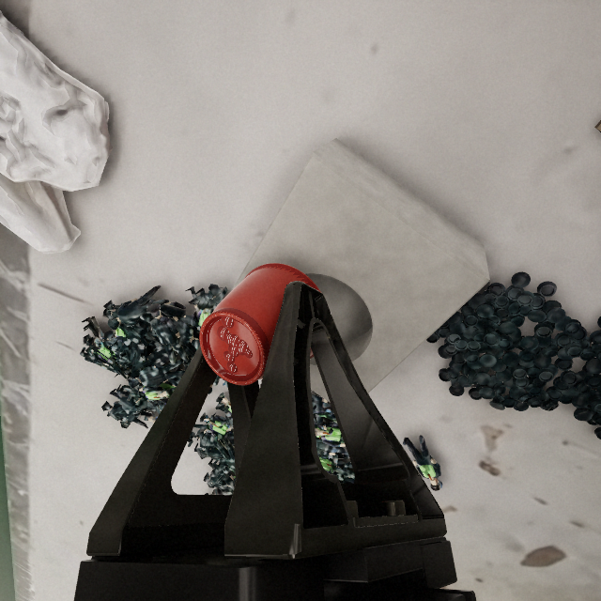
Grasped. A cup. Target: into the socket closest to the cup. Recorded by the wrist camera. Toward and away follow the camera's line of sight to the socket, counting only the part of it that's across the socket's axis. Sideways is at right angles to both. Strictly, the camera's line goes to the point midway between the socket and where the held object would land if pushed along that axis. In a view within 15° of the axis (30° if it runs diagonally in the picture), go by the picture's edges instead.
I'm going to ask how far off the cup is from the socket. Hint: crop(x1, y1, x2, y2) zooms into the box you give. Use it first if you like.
crop(150, 180, 400, 430)
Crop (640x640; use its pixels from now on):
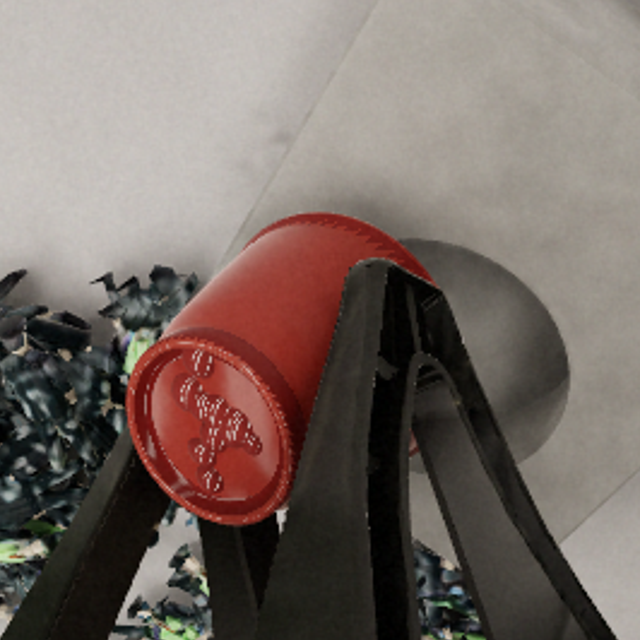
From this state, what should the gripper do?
Tilt the cup's tail end 12 degrees right and 2 degrees away from the camera, pivoting on its leading end. Shift the cup 14 mm right and 3 mm away from the camera. Then guide it straight in.
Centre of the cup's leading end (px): [338, 341]
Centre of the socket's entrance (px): [430, 365]
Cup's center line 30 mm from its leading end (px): [213, 428]
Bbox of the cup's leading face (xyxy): [228, 211, 461, 464]
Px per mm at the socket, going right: 6.5
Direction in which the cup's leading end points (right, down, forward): [0.47, -0.32, 0.82]
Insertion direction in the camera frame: [0.31, -0.47, 0.83]
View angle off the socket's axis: 35 degrees
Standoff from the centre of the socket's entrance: 11 mm
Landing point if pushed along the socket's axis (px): [363, 306]
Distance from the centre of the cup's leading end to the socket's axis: 14 mm
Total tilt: 12 degrees
